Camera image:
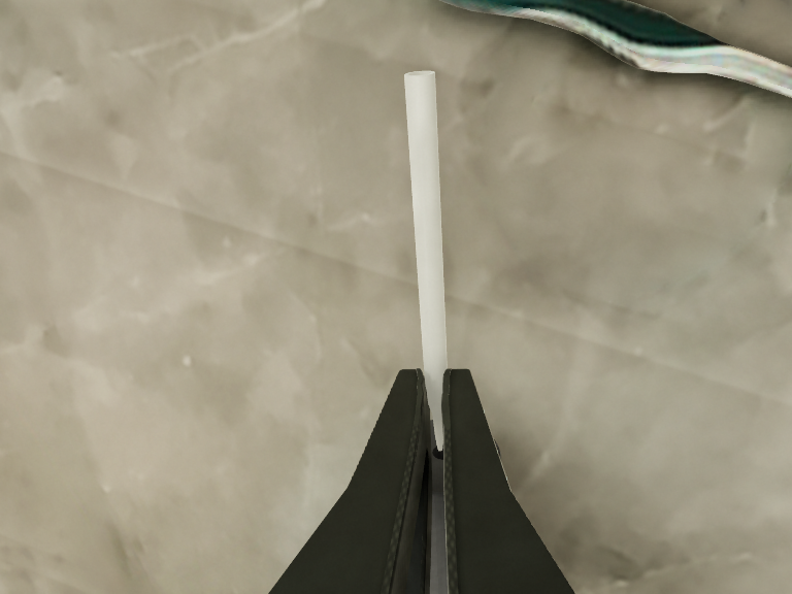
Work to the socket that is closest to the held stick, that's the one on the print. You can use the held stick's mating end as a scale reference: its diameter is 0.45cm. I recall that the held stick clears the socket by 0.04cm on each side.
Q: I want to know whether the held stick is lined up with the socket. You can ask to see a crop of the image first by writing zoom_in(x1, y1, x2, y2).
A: zoom_in(330, 320, 560, 550)
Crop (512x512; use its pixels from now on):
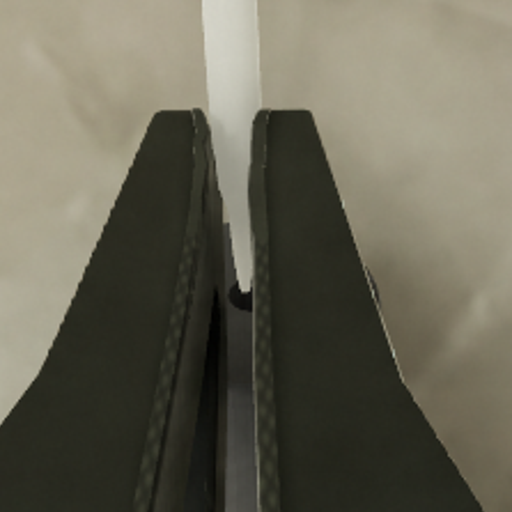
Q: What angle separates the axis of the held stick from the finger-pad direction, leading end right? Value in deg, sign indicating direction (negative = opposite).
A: -1
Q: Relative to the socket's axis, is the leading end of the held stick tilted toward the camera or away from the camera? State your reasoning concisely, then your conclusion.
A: If it were straight, the held stick would be seen about 51° from end-on
It's seen about 45° from end-on
Its rear end leans 51 - 45 = 6° toward the camera, so its leading end points away from the camera
Answer: away
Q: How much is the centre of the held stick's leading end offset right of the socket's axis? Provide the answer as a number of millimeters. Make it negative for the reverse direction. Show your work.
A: Leading end at (245, 290), socket at (253, 295)
Gap along the axis ≈ 8.2 mm
Pushed straight in, it lands at (247, 356)
Its miss has a component of 7.5 px left
Scale that way ≈ 9.69 px/mm
Offset = 7.5 / 9.69 = 0.8 mm
Answer: -0.8
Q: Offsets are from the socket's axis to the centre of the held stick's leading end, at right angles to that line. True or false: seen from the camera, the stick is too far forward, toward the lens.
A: True
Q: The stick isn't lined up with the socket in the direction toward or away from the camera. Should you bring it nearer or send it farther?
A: Farther
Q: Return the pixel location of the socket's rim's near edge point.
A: (253, 311)
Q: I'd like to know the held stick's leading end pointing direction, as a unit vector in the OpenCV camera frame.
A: [0.08, 0.87, 0.50]
